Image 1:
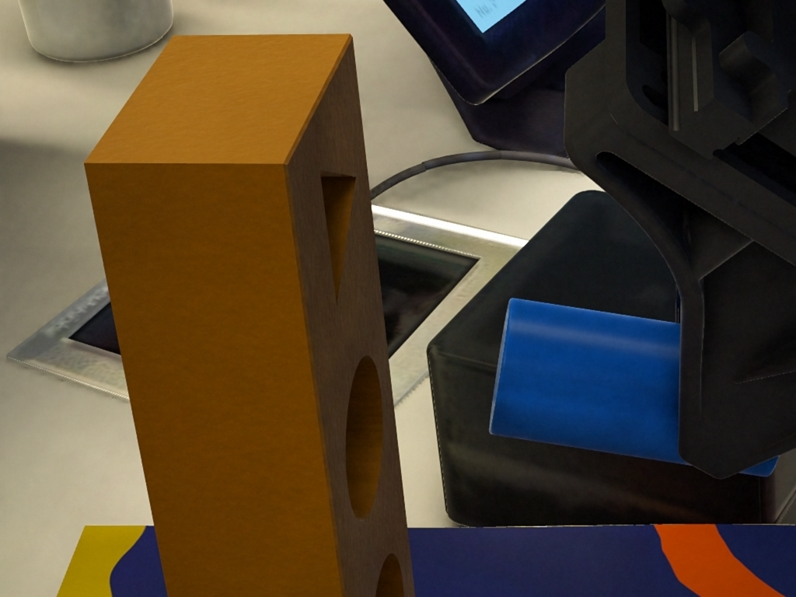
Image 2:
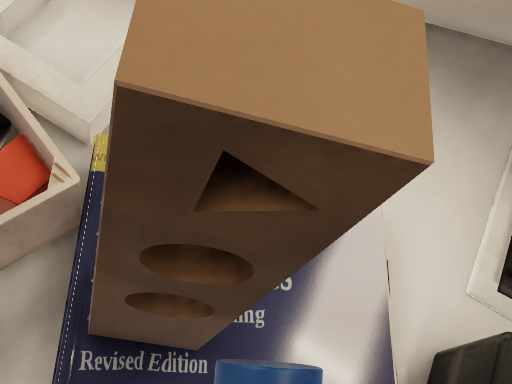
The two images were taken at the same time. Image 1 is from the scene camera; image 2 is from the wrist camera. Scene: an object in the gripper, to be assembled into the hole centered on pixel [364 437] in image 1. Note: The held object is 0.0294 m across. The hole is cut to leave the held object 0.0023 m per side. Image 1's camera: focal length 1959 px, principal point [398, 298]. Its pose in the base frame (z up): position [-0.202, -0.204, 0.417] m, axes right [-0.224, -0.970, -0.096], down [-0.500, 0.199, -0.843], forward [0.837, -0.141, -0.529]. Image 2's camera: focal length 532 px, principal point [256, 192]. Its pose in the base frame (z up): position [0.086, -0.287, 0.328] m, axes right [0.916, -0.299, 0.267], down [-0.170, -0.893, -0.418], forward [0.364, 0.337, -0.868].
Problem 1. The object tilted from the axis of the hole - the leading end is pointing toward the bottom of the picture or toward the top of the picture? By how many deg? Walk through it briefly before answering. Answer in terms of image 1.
Leading end at [499, 365]
30 mm back along its center line: [638, 387]
If it were straight, that would be at [640, 369]
The difference has a component of 17.5 px toward the bottom of the picture
At about 4.74 px/mm, that's 17.5 / 4.74 = 3.7 mm
Its back end leans asin(3.7 / 30) = 7° that way, so its leading end points toward the top of the picture
=> up, 7°
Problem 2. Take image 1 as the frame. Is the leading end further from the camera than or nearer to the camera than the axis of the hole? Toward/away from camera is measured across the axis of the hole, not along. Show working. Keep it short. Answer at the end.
Image 1: leading end at [499, 365], hole at [364, 437]
Image 2: leading end at [269, 363], hole at [196, 265]
Let g be the gap along the axis, d the offset away from image 1's camera, and s the offset downward in image 1
s ≈ -15.9 mm
In image 1 it looks 28.1 mm out along the axis: 0.98 g + 0.22 d = 28.1
In image 2 it looks 23.7 mm across the axis (right is positive): 0.73 d - 0.68 s = 23.7
Solving: g = 24.7 mm, d = 17.7 mm
=> further
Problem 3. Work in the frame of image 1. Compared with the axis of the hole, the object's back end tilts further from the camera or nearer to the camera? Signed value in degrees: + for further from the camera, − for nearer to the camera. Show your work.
If it were straight, the object would be seen about 81° from end-on
It's seen about 92° from end-on
Its back end leans 92 - 81 = 11° further from the camera, so its leading end points nearer to the camera
=> 11
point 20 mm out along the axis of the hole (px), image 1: [460, 441]
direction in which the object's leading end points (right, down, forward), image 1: [-0.99, -0.15, 0.03]
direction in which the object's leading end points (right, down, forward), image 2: [0.07, -0.97, 0.25]
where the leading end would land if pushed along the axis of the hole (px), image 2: [276, 277]
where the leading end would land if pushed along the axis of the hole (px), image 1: [385, 362]
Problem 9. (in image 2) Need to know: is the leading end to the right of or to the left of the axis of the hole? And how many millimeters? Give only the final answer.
right, 23.6 mm
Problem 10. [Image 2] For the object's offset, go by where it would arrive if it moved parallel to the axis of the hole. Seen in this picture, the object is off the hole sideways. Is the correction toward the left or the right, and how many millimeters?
Toward the left, 23.6 mm
